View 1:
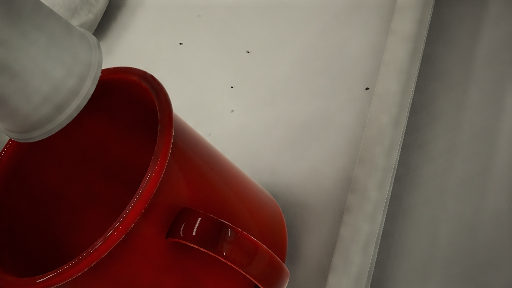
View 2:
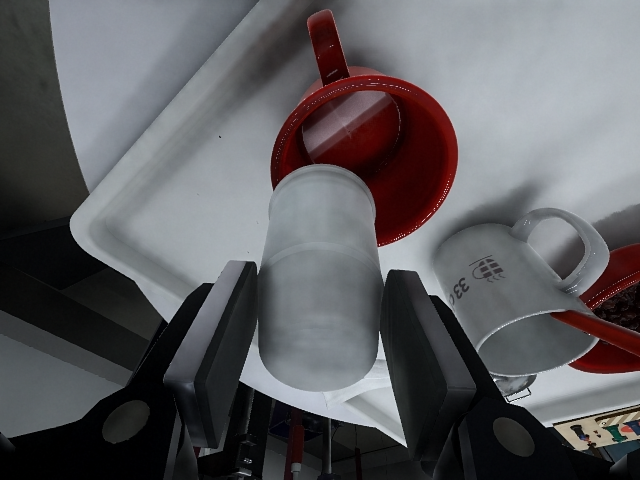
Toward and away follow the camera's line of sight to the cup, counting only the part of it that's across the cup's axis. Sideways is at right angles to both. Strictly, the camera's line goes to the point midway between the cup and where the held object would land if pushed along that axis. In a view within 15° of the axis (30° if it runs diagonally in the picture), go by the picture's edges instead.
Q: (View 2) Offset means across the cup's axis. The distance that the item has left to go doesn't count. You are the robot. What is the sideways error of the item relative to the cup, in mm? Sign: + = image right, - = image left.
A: -20.5 mm
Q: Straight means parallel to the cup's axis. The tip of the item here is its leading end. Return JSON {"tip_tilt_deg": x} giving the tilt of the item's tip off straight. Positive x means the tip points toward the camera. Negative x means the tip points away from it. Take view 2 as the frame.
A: {"tip_tilt_deg": -3.1}
